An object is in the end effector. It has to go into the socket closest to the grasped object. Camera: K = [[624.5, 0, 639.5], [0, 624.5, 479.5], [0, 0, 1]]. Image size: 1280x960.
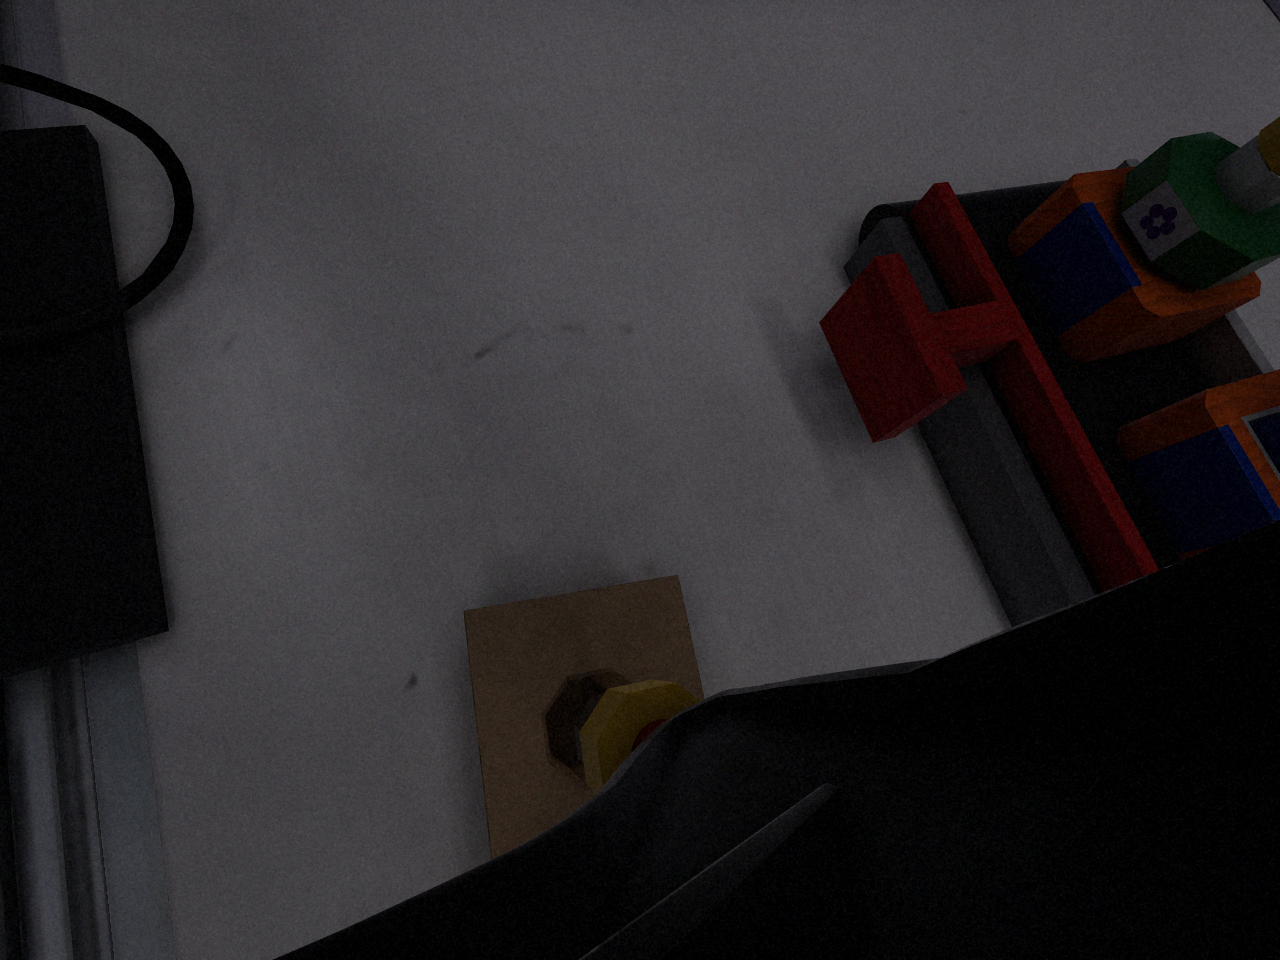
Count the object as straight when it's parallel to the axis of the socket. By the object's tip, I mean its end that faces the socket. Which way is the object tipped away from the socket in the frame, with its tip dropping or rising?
rising
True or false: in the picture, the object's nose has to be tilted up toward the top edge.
False
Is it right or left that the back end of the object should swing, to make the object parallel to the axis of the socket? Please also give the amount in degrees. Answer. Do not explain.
Left, 6°
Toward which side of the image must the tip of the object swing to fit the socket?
Right
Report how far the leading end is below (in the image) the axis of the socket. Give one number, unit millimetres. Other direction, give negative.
0
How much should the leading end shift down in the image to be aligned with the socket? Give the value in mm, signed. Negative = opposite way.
0
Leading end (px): [613, 732]
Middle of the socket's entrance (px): [597, 726]
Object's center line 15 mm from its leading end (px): [635, 742]
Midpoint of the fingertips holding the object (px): [786, 738]
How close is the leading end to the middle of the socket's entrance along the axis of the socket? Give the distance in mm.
Unclear from nearly end-on: roughly 16 to 33 mm. A side view would help.
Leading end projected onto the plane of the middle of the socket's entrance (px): [596, 727]
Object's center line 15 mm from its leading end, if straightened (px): [626, 736]
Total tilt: 7°
